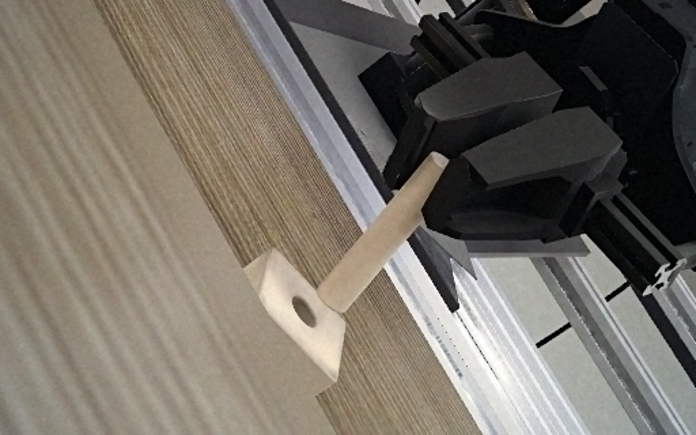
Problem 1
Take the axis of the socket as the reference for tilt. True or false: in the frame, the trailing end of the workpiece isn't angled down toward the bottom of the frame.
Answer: True
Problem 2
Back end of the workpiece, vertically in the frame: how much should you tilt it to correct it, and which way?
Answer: 13°, down
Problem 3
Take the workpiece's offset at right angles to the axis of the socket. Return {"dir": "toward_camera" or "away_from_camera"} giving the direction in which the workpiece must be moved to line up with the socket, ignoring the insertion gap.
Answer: {"dir": "away_from_camera"}
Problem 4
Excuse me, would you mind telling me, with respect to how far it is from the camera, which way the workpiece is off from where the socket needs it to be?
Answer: Too near the camera
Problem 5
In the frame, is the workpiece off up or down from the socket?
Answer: down
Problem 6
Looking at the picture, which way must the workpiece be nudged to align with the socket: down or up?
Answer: Up
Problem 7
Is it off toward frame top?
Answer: No
